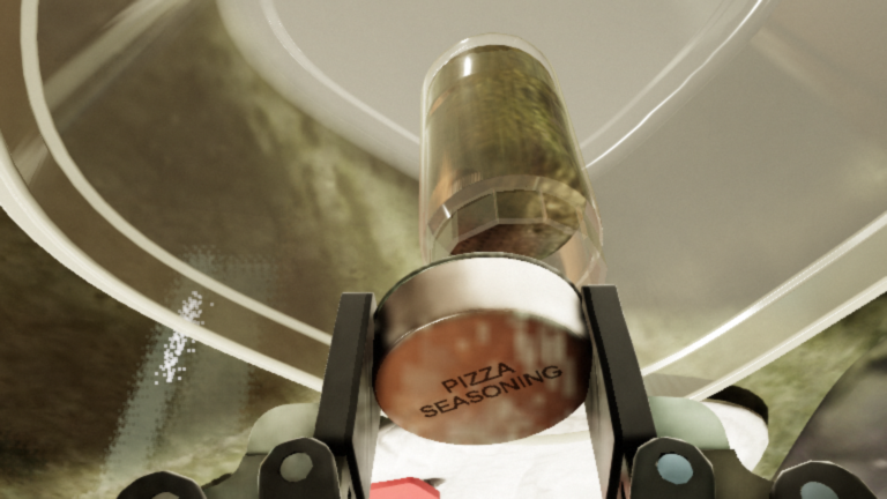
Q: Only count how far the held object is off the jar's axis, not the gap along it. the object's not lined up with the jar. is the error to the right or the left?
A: to the left
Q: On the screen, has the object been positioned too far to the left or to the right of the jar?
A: It has been positioned too far to the left.
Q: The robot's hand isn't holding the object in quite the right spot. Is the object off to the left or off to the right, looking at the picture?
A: It's off to the left.
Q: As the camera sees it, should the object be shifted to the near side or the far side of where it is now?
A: the near side
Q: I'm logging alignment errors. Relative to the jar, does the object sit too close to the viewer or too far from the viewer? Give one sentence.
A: It sits too far from the viewer.
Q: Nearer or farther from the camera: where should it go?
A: nearer
